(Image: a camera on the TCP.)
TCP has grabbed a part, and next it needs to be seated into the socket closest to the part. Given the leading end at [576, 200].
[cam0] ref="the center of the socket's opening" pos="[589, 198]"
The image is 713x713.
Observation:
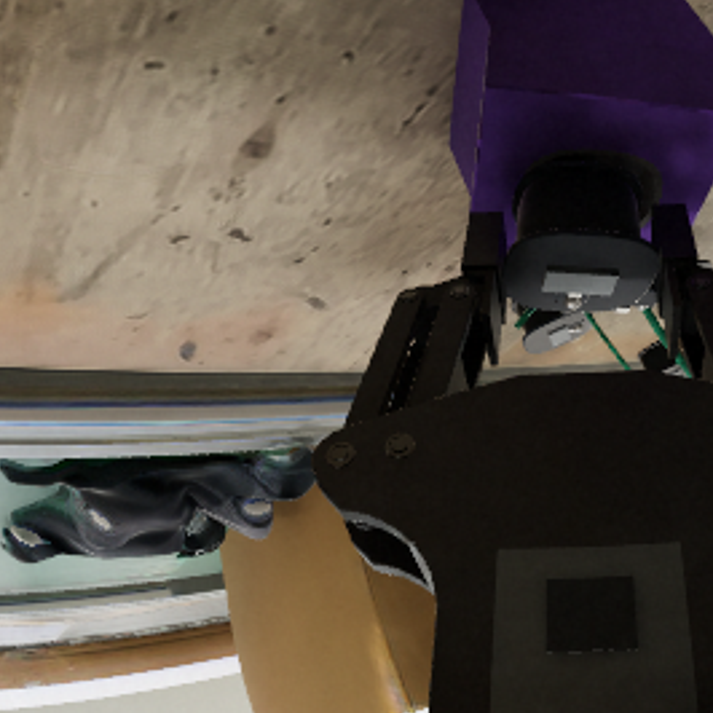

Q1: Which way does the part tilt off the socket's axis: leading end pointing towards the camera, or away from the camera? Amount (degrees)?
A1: 3° towards

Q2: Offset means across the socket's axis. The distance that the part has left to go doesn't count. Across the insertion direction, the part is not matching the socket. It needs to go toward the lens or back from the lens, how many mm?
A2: Back from the lens, 2.0 mm.

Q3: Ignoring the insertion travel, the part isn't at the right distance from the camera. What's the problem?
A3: It's too close to the camera.

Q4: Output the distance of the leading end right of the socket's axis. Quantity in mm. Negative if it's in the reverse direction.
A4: -3.2

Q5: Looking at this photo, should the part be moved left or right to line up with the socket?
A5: It should be moved right.

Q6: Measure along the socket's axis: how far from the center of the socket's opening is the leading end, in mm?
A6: 2.1 mm

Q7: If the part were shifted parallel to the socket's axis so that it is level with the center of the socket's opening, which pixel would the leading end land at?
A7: [576, 194]

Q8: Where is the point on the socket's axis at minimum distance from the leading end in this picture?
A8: [589, 205]
